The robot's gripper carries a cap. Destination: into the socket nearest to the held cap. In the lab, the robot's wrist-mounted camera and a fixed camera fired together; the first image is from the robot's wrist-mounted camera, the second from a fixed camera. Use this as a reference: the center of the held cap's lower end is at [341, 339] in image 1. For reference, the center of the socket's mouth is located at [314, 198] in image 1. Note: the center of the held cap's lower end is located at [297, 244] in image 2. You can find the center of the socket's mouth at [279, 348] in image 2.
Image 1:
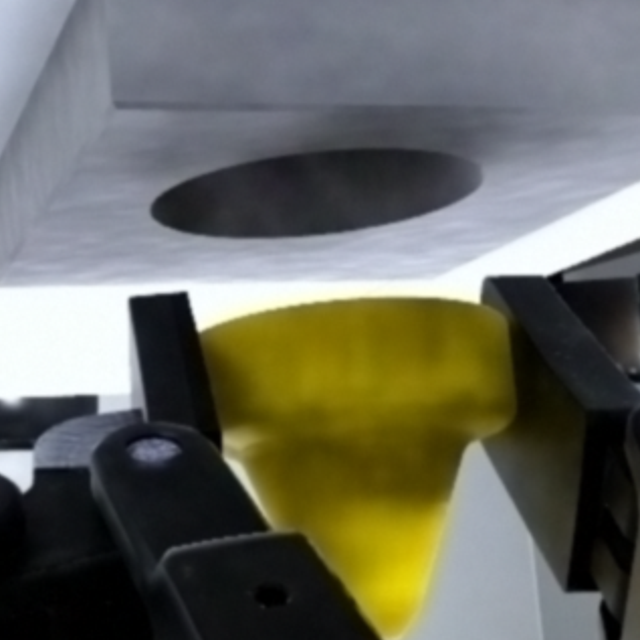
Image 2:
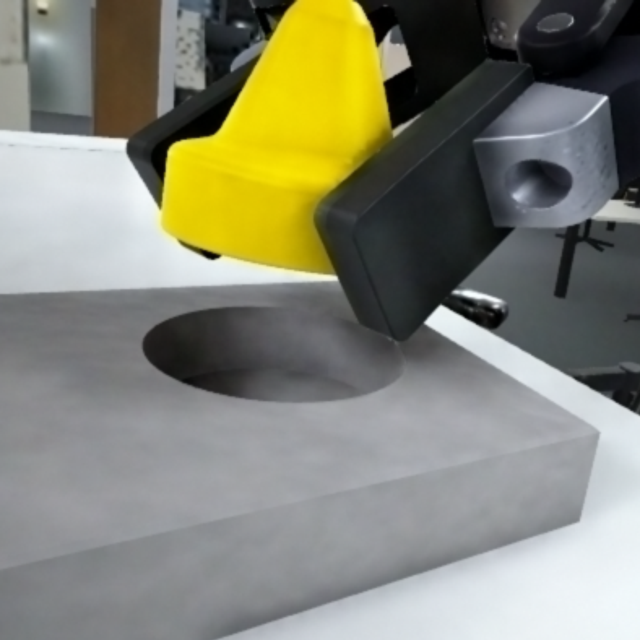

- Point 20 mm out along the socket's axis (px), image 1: [328, 361]
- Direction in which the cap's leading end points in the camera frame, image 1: [-0.05, -0.97, 0.23]
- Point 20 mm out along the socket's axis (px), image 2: [291, 224]
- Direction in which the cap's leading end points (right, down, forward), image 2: [-0.20, 0.95, 0.24]
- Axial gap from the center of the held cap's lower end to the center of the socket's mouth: 17.4 mm
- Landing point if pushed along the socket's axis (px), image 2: [286, 351]
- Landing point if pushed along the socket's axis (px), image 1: [328, 197]
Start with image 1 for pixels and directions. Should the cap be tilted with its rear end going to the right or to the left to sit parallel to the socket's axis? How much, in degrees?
0°
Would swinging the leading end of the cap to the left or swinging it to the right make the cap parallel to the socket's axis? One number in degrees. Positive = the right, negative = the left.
0
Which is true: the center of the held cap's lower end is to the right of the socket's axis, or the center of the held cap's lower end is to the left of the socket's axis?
Right
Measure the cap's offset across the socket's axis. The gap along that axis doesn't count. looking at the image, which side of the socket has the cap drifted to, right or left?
right
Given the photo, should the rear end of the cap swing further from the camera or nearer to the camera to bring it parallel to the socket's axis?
Further
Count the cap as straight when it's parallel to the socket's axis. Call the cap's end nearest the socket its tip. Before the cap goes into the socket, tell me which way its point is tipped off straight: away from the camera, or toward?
Away
